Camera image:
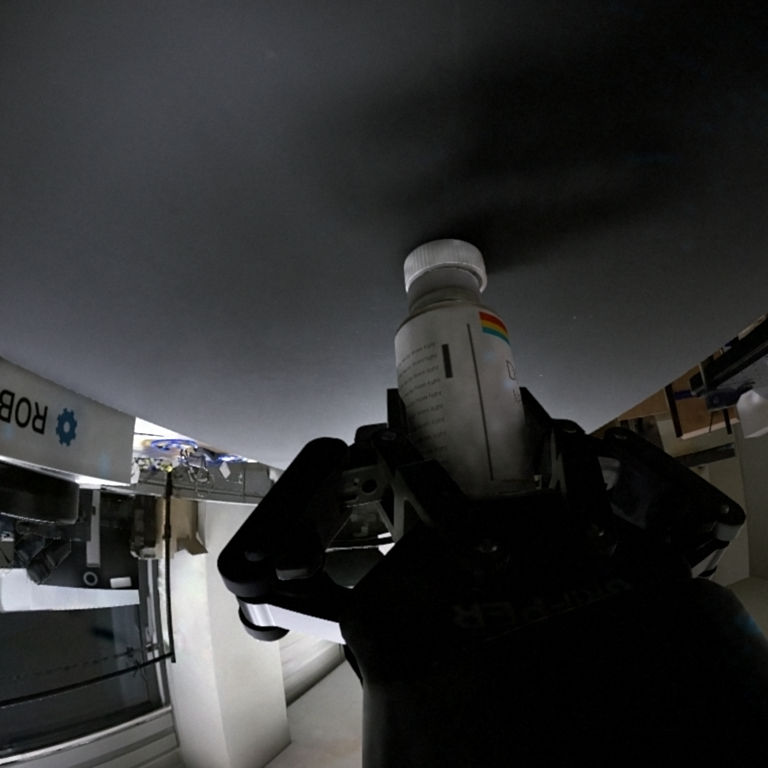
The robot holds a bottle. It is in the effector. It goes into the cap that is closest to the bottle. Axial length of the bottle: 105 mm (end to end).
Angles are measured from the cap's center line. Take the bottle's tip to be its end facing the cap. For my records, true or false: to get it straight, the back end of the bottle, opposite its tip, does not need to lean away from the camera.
False
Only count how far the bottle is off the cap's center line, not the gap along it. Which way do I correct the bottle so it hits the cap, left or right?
right
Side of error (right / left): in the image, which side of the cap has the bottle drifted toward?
Left
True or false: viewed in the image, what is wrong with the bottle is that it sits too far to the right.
False
